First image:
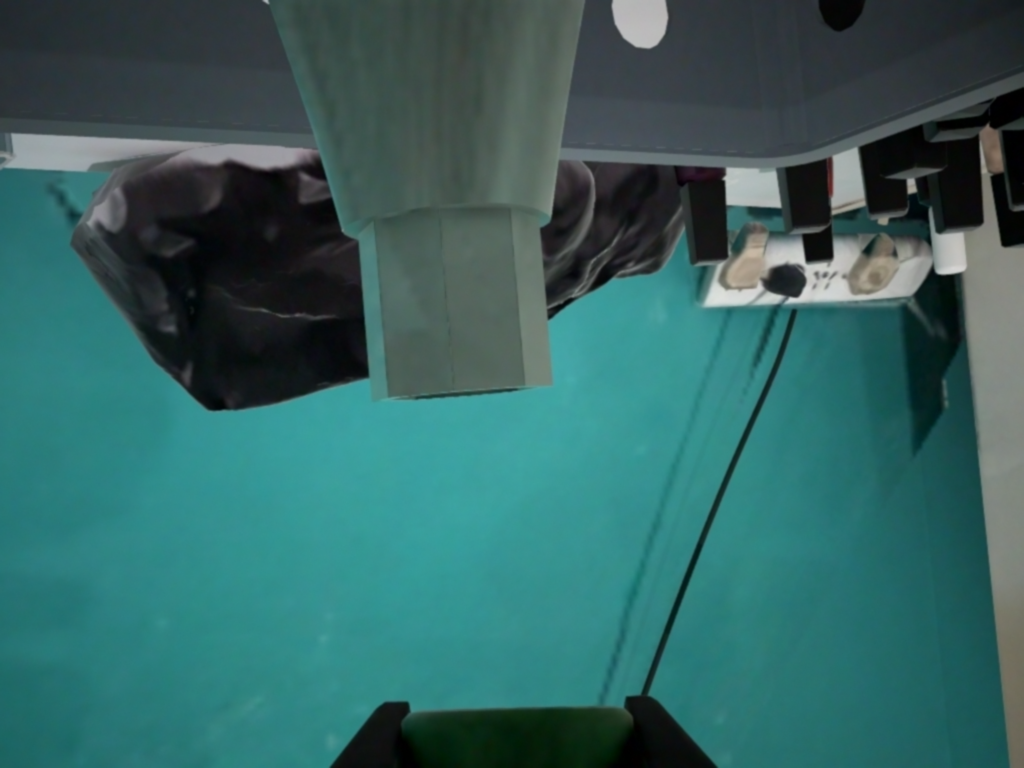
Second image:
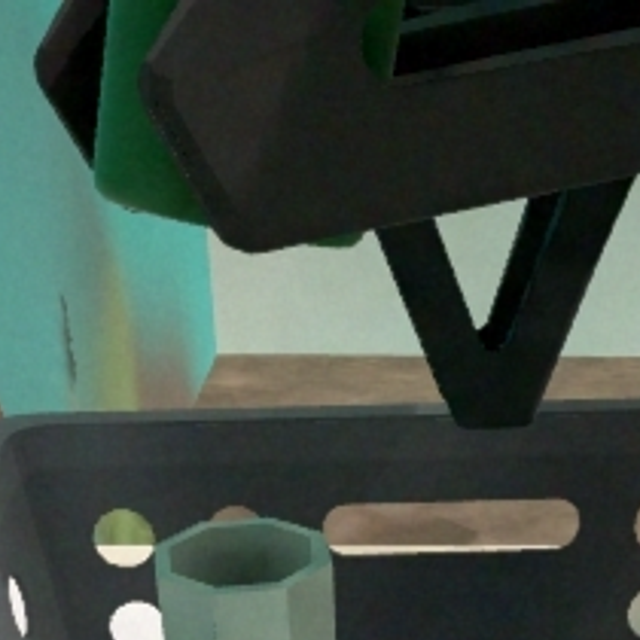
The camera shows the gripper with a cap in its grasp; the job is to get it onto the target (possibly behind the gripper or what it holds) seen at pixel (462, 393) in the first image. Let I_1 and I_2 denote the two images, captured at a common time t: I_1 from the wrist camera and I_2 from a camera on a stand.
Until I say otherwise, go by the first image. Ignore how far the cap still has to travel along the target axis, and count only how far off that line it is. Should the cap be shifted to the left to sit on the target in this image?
Yes
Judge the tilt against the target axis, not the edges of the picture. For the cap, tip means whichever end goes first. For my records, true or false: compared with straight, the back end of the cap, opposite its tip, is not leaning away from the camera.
True
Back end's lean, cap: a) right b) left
b
